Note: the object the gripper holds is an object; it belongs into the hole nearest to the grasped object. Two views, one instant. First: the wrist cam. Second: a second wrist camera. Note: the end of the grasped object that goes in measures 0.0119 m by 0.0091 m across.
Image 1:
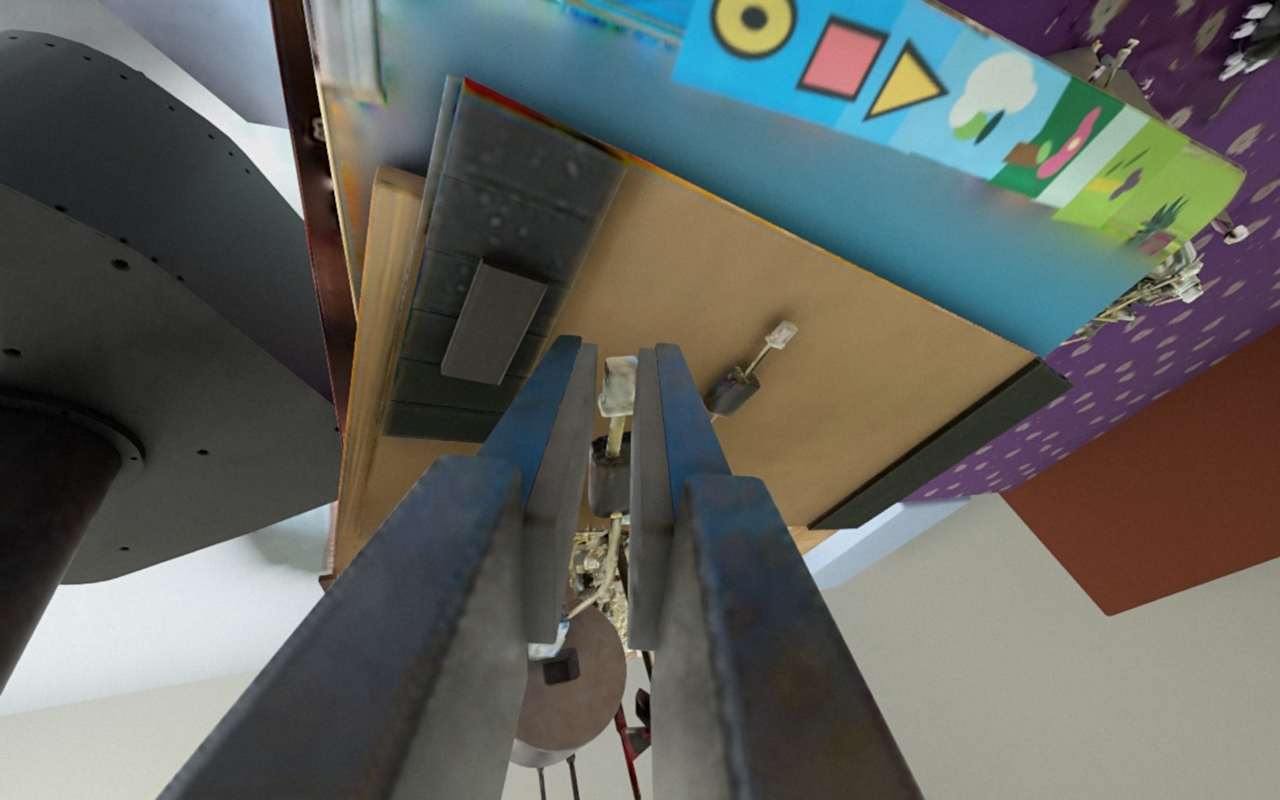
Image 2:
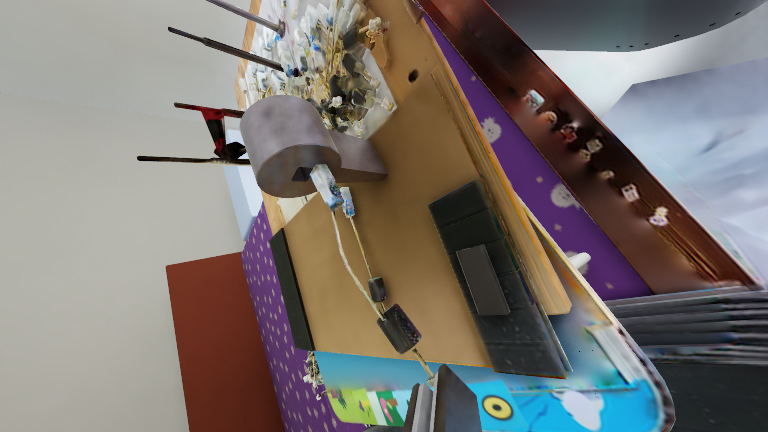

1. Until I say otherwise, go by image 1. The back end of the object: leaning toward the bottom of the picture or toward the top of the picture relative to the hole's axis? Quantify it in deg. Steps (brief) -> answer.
Leading end at (542, 647)
50 mm back along its center line: (563, 584)
If it were straight, that would be at (569, 598)
The difference has a component of 13.7 px toward the top of the picture
At about 3.12 px/mm, that's 13.7 / 3.12 = 4.4 mm
Its back end leans asin(4.4 / 50) = 5° that way, so its leading end points toward the bottom of the picture
Answer: Up, 5°
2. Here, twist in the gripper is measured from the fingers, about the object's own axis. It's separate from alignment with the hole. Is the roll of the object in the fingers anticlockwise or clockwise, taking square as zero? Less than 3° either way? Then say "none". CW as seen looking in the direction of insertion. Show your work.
Across its leading end, its midline runs from (527, 650) to (557, 644)
Square in the fingers, that would run from (528, 645) to (557, 648)
So it's rolled about 18° anticlockwise
Answer: Anticlockwise
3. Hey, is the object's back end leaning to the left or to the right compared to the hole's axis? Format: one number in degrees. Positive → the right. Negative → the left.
-3
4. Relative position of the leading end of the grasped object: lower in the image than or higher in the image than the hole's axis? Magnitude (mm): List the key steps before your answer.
Leading end at (542, 647), hole at (561, 665)
Gap along the axis ≈ 0.6 mm
Pushed straight in, it lands at (542, 647)
Its miss has a component of 16.1 px toward the top of the picture
Scale that way ≈ 2.84 px/mm
Offset = 16.1 / 2.84 = 5.7 mm
Answer: Higher, 5.7 mm
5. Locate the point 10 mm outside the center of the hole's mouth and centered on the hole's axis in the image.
(566, 658)
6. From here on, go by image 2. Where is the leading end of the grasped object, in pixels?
(317, 169)
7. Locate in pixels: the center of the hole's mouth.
(302, 174)
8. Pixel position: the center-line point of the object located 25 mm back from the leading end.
(335, 200)
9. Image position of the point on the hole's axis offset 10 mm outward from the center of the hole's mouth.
(307, 187)
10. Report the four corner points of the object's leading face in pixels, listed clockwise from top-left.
(314, 163), (326, 163), (320, 175), (308, 175)
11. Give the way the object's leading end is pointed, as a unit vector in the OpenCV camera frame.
[-0.51, -0.82, 0.26]
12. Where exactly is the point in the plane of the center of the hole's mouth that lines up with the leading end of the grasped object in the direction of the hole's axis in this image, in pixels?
(317, 168)
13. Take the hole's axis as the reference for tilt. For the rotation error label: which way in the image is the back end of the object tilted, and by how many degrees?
Right, 6°
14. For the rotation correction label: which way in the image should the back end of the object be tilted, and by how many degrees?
Left, 6°
